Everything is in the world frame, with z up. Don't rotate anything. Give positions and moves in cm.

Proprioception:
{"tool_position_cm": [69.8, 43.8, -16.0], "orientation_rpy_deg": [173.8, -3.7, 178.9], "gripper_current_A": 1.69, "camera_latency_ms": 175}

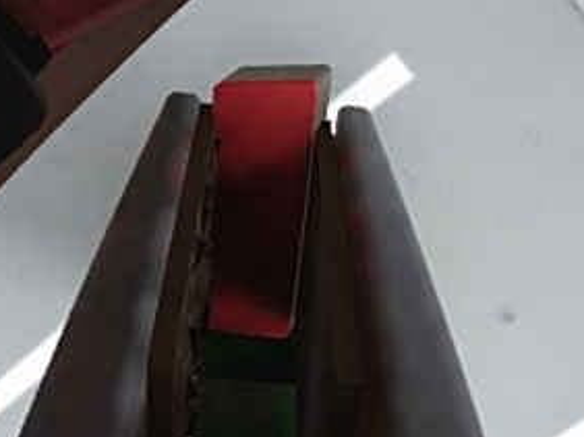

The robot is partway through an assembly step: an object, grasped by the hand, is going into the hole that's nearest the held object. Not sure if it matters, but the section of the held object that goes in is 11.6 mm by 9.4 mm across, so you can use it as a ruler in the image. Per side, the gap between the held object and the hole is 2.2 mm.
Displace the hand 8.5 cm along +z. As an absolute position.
[69.8, 43.8, -7.5]
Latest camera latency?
175 ms
